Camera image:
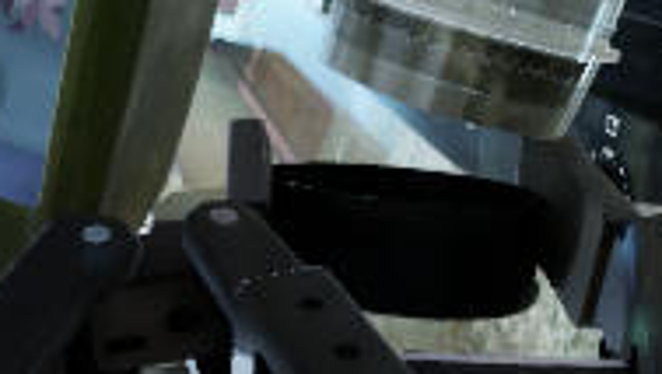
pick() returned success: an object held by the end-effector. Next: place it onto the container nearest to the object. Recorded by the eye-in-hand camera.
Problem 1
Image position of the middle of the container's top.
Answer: x=437, y=93
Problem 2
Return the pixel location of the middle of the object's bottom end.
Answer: x=398, y=181
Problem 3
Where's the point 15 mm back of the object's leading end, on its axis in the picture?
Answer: x=391, y=256
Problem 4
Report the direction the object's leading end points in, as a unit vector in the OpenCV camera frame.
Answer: [0.07, -0.99, -0.09]
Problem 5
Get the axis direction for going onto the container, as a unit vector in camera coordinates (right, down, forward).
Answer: [0.24, -0.93, -0.27]
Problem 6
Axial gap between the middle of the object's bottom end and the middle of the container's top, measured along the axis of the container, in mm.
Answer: 17 mm
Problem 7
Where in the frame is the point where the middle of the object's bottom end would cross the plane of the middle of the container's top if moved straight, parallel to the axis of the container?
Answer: x=426, y=96
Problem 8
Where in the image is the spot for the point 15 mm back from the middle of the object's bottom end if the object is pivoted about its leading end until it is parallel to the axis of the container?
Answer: x=375, y=250
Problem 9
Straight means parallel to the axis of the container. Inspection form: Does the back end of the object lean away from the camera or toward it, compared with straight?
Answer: The back end leans 8° toward the camera.
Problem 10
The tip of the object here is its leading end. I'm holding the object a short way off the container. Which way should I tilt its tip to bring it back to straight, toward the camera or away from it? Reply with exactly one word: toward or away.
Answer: toward
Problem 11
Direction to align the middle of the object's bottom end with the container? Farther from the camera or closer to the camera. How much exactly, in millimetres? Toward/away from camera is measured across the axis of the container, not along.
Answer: Unclear from this view: somewhere between 4 mm closer and 16 mm farther. A closer look or another angle would help.
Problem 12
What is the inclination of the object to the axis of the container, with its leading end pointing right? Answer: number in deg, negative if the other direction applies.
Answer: -13
